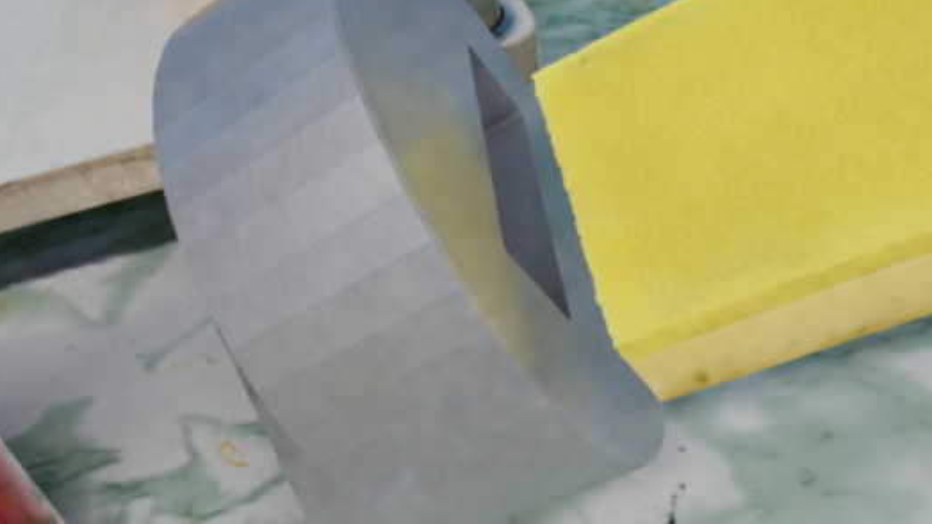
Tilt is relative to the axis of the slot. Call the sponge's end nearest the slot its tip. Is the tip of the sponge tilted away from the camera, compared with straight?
No

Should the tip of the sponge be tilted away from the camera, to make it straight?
Yes

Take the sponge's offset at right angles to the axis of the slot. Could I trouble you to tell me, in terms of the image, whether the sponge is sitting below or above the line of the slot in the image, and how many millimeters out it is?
Below, 16 mm

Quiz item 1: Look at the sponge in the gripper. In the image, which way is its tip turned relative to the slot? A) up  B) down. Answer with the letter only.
A

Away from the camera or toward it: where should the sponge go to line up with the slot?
Away from it

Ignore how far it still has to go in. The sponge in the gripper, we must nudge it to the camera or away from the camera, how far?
Away from the camera, 16 mm.
